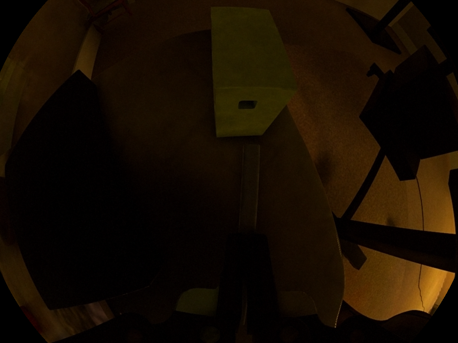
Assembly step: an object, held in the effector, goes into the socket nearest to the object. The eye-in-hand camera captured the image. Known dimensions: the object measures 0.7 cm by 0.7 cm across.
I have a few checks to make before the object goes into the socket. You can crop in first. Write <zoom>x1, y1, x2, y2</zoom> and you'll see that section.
<zoom>160, 60, 330, 230</zoom>
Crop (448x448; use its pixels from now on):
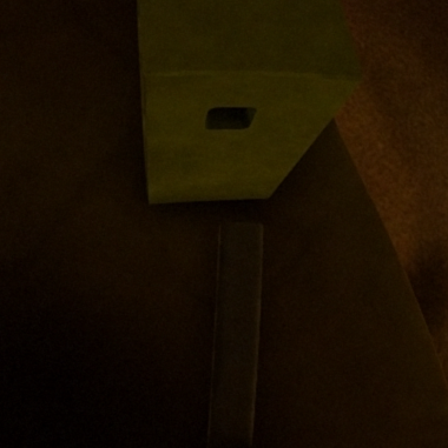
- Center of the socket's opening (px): (229, 118)
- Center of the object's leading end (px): (240, 227)
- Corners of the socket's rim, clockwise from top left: (208, 107), (258, 107), (248, 129), (203, 129)
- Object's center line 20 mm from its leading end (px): (235, 346)
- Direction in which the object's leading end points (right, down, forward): [0.06, -1.00, 0.08]
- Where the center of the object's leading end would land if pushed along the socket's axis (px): (230, 141)
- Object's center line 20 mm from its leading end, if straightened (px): (251, 346)

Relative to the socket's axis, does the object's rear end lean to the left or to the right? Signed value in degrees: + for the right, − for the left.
-8

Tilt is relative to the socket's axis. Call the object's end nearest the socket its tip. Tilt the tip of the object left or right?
Left

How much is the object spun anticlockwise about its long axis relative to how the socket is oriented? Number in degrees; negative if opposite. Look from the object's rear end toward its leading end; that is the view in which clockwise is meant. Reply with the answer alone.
5

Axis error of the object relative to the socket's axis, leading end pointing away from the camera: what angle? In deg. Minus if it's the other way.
0

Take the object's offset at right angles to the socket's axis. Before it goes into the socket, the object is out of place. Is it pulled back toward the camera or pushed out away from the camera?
Pushed out

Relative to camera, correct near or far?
Near
